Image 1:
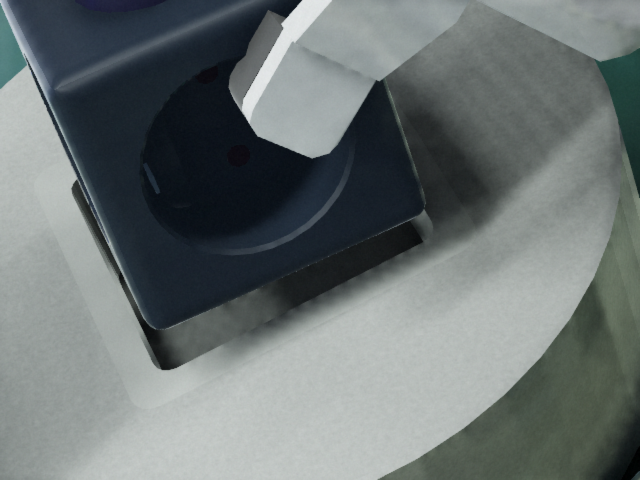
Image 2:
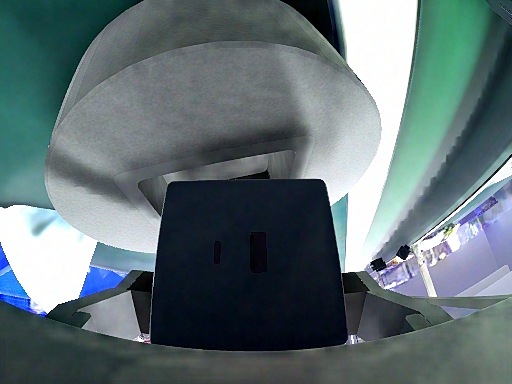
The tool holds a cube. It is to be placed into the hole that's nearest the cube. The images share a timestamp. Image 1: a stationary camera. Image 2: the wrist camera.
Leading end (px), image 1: x=253, y=210
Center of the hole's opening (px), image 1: x=246, y=206
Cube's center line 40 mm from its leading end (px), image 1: x=188, y=41
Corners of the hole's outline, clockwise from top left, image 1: x=66, y=183, x=326, y=52, x=441, y=232, x=159, y=376
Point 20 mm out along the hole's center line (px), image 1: x=216, y=140
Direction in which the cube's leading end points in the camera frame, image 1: [0.29, 0.78, 0.55]
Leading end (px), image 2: x=247, y=211
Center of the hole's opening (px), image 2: x=223, y=201
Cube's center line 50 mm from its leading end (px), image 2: x=249, y=330
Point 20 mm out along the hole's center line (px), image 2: x=232, y=243
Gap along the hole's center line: 7.5 mm
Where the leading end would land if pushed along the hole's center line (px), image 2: x=243, y=196
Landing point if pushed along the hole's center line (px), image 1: x=265, y=235
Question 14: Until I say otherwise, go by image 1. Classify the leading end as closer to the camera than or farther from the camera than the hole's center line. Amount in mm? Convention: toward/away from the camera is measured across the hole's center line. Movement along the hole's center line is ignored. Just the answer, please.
Closer, 9.3 mm
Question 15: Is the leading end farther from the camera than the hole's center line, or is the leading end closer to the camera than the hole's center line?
Closer
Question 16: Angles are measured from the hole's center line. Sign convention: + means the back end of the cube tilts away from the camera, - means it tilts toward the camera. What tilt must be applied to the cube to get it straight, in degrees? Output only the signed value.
-13
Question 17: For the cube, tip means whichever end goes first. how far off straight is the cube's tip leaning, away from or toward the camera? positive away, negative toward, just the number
-13°
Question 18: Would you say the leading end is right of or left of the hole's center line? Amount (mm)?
Right, 1.0 mm
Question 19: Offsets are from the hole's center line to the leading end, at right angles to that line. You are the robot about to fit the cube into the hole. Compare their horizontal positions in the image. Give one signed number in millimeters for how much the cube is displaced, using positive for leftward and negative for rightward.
-1.0 mm
